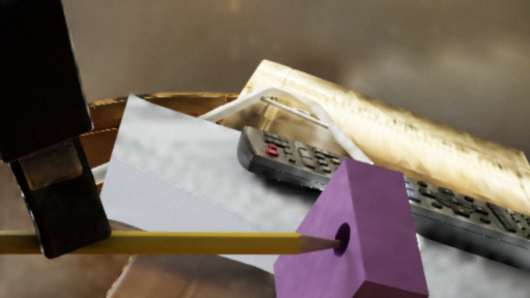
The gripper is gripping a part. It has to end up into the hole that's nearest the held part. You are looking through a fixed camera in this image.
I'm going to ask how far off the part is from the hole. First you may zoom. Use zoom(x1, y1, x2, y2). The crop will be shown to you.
zoom(250, 150, 390, 290)
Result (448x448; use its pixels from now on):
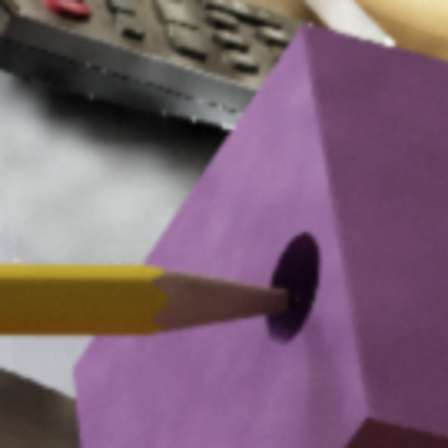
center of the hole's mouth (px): (293, 288)
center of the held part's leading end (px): (298, 301)
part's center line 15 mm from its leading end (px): (163, 301)
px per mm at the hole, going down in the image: 9.4
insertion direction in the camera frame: [0.91, 0.24, 0.34]
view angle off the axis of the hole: 66°
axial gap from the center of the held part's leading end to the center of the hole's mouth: 1.4 mm
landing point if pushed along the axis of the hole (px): (310, 304)
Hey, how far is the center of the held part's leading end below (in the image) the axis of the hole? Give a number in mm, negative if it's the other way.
1.1
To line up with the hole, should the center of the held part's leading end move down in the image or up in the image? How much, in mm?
1.1 mm up
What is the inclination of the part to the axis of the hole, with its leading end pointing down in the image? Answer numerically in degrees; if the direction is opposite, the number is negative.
-13
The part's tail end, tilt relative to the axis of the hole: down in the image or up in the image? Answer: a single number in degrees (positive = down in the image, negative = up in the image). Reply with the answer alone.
13
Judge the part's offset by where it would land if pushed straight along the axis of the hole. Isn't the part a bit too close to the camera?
Yes
